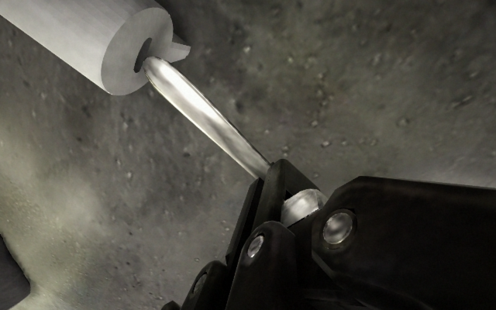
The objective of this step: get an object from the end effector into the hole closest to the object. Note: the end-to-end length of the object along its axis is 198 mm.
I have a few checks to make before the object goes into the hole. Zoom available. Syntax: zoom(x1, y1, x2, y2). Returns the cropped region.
zoom(110, 0, 270, 160)
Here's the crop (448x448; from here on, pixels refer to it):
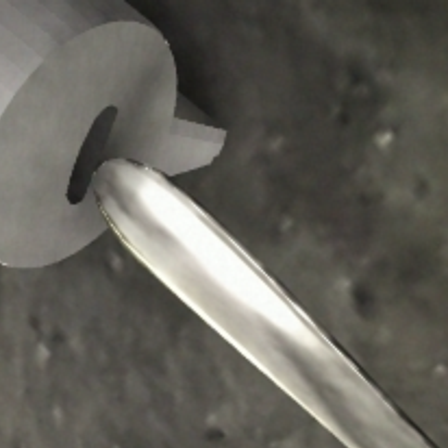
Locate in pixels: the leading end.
[100, 171]
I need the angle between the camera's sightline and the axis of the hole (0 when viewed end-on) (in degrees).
63
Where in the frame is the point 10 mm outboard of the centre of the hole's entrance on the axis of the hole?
[155, 208]
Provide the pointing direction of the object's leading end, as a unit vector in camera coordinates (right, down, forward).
[-0.73, -0.67, -0.11]
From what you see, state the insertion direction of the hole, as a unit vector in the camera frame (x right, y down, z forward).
[-0.79, -0.60, -0.14]
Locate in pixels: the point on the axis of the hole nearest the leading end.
[96, 163]
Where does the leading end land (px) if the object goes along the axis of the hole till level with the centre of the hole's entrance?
[92, 165]
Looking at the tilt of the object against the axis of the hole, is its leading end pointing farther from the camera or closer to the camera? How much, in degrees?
2° farther
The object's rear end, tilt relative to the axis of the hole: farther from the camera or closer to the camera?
closer
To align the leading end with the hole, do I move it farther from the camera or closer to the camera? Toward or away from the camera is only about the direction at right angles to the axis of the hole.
closer
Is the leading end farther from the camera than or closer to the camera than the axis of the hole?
farther
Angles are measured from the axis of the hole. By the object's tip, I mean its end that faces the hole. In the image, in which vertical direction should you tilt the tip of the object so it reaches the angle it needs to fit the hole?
Down
